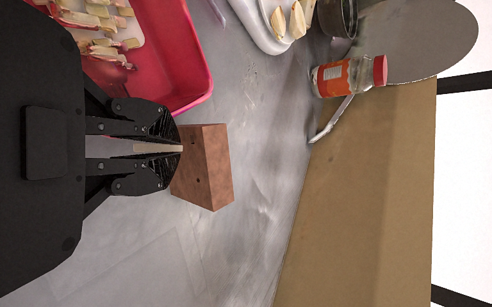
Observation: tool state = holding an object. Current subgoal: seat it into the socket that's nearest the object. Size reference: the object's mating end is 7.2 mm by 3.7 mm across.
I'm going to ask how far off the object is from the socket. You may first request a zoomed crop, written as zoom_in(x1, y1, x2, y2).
zoom_in(130, 100, 230, 200)
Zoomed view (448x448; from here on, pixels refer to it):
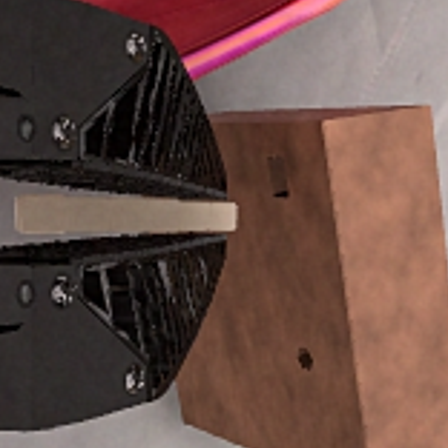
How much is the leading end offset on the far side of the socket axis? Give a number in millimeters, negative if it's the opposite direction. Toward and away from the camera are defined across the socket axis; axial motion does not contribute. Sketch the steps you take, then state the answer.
Leading end at (233, 216), socket at (278, 176)
Gap along the axis ≈ 10.6 mm
Pushed straight in, it lands at (272, 207)
Its miss has a component of 12.6 px to the far side
Scale that way ≈ 2.38 px/mm
Offset = 12.6 / 2.38 = 5.3 mm
Final answer: 5.3
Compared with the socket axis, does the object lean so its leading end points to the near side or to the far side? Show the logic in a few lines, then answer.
If it were straight, the object would be seen about 60° from end-on
It's seen about 58° from end-on
Its back end leans 60 - 58 = 2° to the near side, so its leading end points to the far side
Final answer: Far side
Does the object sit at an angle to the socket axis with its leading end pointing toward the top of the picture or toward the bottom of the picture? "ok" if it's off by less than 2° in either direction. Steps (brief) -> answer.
Leading end at (233, 216)
30 mm back along its center line: (102, 214)
If it were straight, that would be at (104, 245)
The difference has a component of 30.8 px toward the top of the picture
At about 4.9 px/mm, that's 30.8 / 4.9 = 6.3 mm
Its back end leans asin(6.3 / 30) = 12° that way, so its leading end points toward the bottom of the picture
Final answer: Down
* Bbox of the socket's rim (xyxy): [267, 155, 288, 198]
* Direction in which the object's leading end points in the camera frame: [0.65, -0.01, 0.76]
